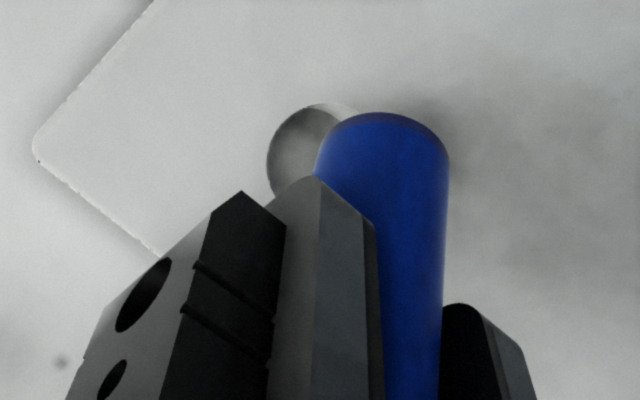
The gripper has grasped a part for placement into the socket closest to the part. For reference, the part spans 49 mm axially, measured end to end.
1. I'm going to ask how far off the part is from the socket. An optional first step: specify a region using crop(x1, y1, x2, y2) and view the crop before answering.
crop(250, 40, 510, 300)
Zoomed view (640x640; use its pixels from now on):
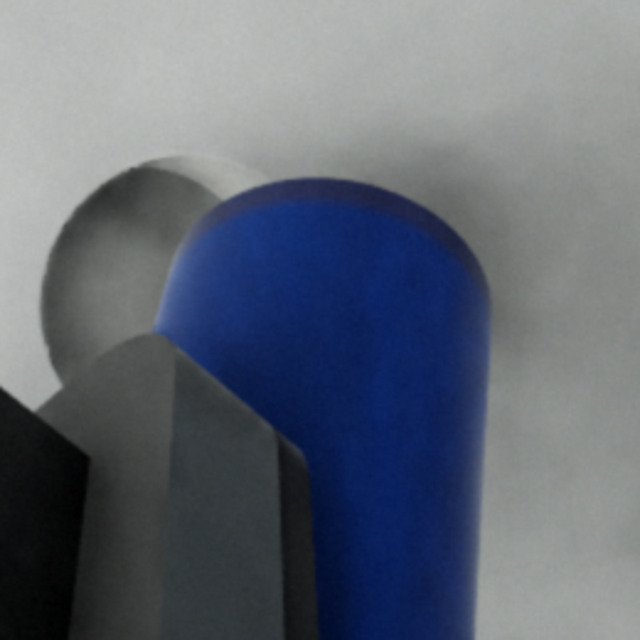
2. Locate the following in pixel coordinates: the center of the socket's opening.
(188, 305)
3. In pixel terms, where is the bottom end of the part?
(328, 303)
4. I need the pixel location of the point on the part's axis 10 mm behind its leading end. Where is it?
(305, 445)
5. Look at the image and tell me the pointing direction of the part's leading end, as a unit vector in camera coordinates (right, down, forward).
[0.17, -0.69, 0.71]
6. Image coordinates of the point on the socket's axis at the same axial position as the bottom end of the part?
(251, 317)
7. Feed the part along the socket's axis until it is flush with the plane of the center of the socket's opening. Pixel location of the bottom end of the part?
(256, 293)
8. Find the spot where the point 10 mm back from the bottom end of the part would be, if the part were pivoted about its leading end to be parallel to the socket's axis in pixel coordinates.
(400, 313)
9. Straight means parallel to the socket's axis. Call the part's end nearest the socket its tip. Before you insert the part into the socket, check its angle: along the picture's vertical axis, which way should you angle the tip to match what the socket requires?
Down
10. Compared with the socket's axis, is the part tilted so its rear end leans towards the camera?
yes
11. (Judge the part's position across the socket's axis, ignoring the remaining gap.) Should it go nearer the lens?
Yes
